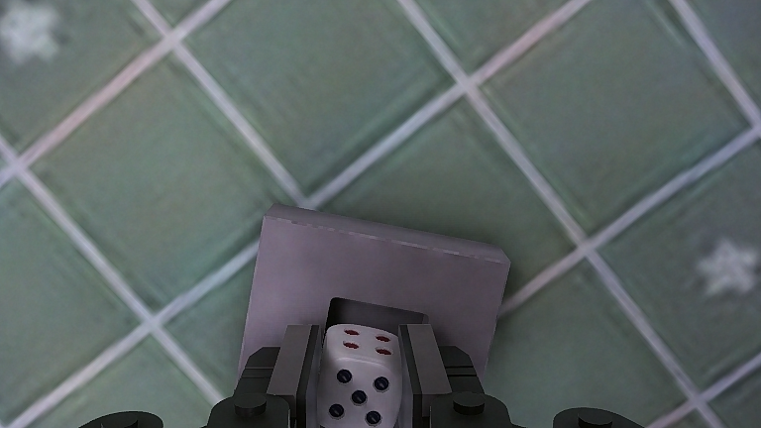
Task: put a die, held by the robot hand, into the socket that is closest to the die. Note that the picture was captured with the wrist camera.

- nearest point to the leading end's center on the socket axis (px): x=371, y=354
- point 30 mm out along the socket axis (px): x=369, y=412
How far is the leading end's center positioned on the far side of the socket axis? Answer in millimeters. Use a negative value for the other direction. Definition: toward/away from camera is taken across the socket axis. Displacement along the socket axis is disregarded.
1.7
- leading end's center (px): x=359, y=361
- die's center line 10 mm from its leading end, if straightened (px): x=358, y=379
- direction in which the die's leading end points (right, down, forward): [-0.02, -0.23, 0.97]
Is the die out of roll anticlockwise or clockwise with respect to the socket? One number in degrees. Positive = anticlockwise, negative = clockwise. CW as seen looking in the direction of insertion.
-1.4
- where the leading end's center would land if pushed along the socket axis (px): x=359, y=359
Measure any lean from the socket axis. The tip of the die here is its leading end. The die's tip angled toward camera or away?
toward
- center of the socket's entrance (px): x=371, y=352
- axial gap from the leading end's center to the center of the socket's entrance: 1.2 mm
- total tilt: 3.0 deg
